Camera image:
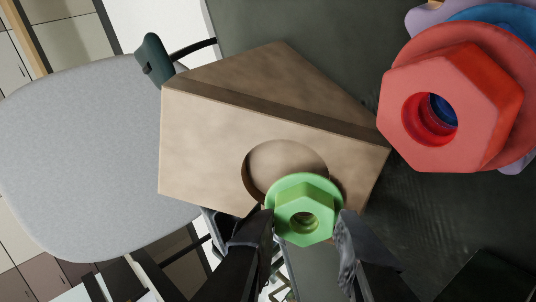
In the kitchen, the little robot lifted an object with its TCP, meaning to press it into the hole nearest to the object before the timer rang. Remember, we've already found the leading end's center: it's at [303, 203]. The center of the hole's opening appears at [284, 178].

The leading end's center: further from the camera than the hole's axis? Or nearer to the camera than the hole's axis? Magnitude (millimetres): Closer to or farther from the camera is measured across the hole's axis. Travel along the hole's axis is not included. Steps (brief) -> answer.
Leading end at [303, 203], hole at [284, 178]
Gap along the axis ≈ 5.2 mm
Pushed straight in, it lands at [304, 196]
Its miss has a component of 13.8 px further from the camera
Scale that way ≈ 1.76 px/mm
Offset = 13.8 / 1.76 = 7.8 mm
Answer: Further, 7.8 mm

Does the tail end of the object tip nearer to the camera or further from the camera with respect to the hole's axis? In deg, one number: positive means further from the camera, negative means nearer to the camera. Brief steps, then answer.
Leading end at [303, 203]
10 mm back along its center line: [303, 218]
If it were straight, that would be at [301, 219]
The difference has a component of 0.8 px nearer to the camera
At about 1.78 px/mm, that's 0.8 / 1.78 = 0.4 mm
Its tail end leans asin(0.4 / 10) = 2° that way, so its leading end points further from the camera
Answer: -2

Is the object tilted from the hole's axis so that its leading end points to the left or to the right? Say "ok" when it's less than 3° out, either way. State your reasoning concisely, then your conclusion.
Leading end at [303, 203]
10 mm back along its center line: [303, 218]
If it were straight, that would be at [301, 219]
The difference has a component of 2.4 px to the right
At about 2.41 px/mm, that's 2.4 / 2.41 = 1.0 mm
Its tail end leans asin(1.0 / 10) = 6° that way, so its leading end points to the left
Answer: Left
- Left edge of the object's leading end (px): [265, 197]
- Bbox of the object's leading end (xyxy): [264, 170, 343, 233]
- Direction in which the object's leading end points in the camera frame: [0.08, -0.49, 0.87]
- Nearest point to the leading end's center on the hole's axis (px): [282, 185]
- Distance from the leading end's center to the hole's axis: 13.2 mm
